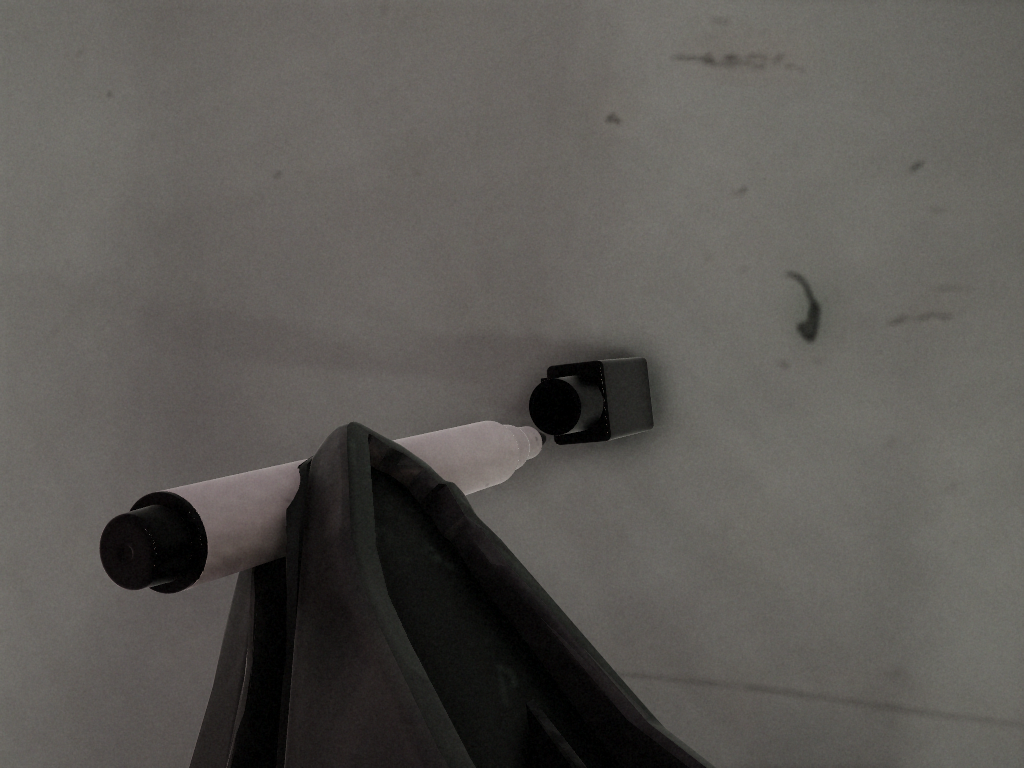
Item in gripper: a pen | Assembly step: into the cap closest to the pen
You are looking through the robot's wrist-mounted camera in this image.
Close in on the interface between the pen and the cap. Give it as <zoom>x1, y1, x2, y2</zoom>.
<zoom>440, 300, 650, 510</zoom>
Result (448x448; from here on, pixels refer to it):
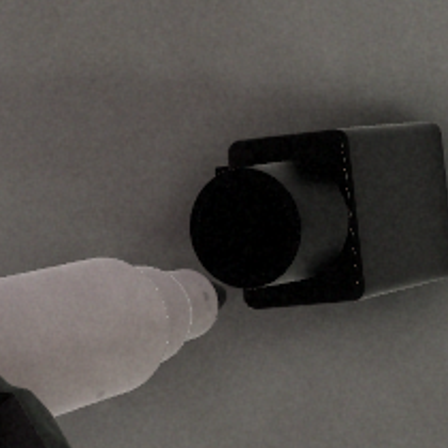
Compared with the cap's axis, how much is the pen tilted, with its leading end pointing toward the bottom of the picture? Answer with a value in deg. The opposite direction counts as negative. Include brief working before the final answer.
Leading end at [216, 295]
20 mm back along its center line: [94, 328]
If it were straight, that would be at [93, 322]
The difference has a component of 6.5 px toward the bottom of the picture
At about 15.3 px/mm, that's 6.5 / 15.3 = 0.4 mm
Its rear end leans asin(0.4 / 20) = 1° that way, so its leading end points toward the top of the picture
Final answer: -1
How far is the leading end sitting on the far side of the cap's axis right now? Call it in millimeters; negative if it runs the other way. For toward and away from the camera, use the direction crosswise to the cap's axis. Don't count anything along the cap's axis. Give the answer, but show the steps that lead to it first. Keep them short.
Leading end at [216, 295], cap at [243, 228]
Gap along the axis ≈ 7.6 mm
Pushed straight in, it lands at [257, 286]
Its miss has a component of 2.5 px nearer to the camera
Scale that way ≈ 12.13 px/mm
Offset = 2.5 / 12.13 = 0.2 mm
Final answer: -0.2
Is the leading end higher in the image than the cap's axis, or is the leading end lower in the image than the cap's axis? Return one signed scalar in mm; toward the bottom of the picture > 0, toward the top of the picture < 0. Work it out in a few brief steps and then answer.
Leading end at [216, 295], cap at [243, 228]
Gap along the axis ≈ 7.6 mm
Pushed straight in, it lands at [257, 286]
Its miss has a component of 59.3 px toward the bottom of the picture
Scale that way ≈ 13.23 px/mm
Offset = 59.3 / 13.23 = 4.5 mm
Final answer: 4.5
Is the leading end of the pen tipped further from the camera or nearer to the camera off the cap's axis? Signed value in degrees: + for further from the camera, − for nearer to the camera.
0
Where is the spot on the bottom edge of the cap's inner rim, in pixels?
[253, 277]
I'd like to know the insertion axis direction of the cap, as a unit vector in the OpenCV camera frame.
[0.43, -0.05, 0.90]
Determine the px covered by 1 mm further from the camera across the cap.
12.1
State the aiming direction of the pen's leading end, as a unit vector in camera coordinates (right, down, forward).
[0.42, -0.07, 0.90]
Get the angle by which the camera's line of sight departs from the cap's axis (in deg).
24 degrees
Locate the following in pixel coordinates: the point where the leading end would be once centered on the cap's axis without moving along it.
[202, 235]
